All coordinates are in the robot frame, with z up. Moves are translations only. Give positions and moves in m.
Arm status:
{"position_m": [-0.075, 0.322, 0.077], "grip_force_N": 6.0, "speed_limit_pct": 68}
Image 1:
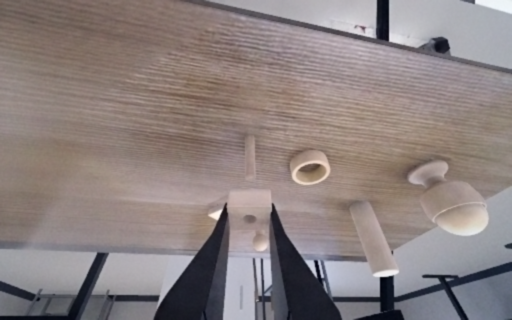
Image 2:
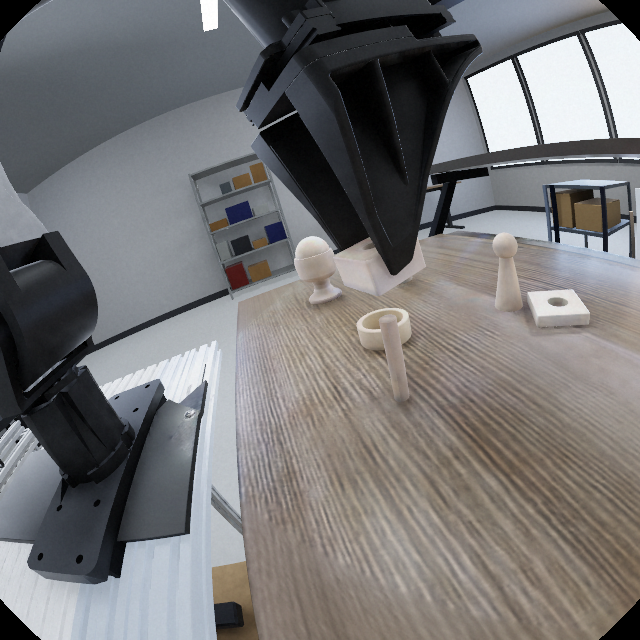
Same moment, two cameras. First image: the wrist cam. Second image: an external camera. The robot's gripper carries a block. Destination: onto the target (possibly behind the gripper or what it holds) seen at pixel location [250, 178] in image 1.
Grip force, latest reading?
6.0 N

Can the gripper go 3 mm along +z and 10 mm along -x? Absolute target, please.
[-0.085, 0.322, 0.080]
